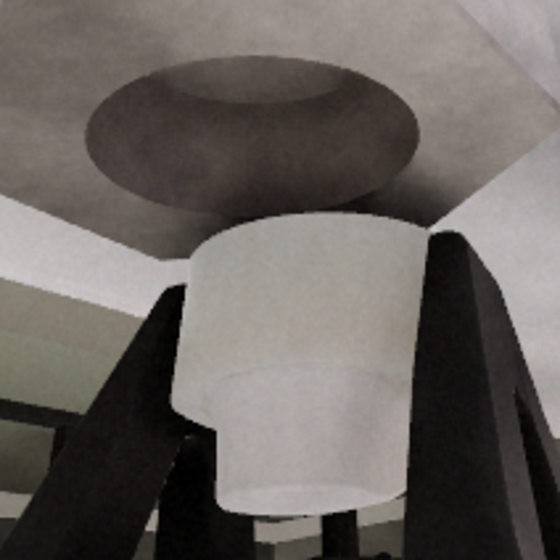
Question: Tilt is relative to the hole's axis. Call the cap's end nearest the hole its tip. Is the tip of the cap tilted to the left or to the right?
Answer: The tip is tilted to the right.

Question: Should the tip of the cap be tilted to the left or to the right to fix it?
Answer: The tip should be tilted to the left.

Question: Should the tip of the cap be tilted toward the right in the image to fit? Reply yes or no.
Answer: no

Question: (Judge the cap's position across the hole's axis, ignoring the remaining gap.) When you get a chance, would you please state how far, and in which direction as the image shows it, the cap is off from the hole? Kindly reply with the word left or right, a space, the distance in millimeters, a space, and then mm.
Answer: right 7.5 mm

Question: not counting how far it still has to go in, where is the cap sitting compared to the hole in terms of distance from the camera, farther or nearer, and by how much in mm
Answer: farther, 21.4 mm

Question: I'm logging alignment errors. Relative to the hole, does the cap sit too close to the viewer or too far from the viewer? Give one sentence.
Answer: It sits too far from the viewer.
